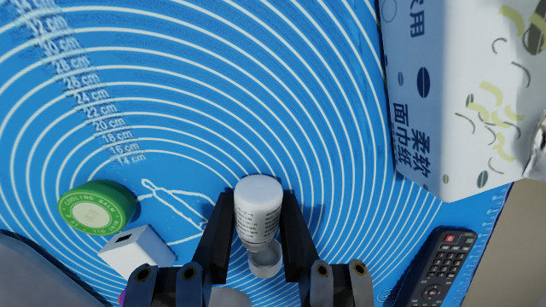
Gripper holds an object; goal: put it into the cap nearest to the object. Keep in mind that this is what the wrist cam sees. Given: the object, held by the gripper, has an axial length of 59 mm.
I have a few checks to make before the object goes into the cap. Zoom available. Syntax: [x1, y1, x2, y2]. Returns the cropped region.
[190, 180, 310, 300]
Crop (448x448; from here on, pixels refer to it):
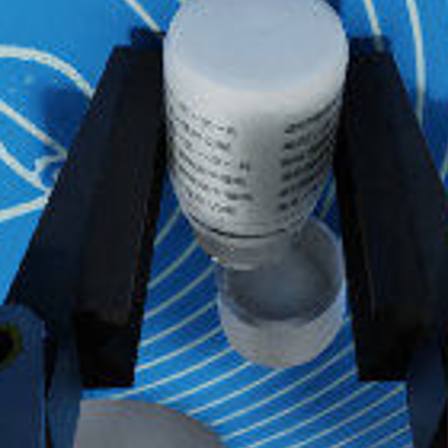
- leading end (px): [246, 219]
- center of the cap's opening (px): [280, 263]
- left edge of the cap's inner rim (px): [223, 270]
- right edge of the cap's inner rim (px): [336, 256]
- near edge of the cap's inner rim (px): [285, 319]
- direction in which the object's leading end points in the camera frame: [-0.09, 0.88, 0.46]
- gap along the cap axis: 13.1 mm
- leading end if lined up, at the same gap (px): [278, 225]
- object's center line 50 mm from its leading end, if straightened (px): [232, 48]
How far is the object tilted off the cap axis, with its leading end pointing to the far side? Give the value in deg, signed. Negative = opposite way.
5
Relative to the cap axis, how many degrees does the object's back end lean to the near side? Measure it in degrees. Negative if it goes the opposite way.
5
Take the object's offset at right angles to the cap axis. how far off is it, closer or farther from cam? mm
farther, 2.7 mm
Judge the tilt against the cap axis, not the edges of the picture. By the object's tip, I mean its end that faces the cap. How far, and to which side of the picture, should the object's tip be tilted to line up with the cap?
5° to the right
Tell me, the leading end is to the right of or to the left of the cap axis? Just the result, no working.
left
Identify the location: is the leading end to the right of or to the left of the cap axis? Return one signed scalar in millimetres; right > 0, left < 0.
-7.3
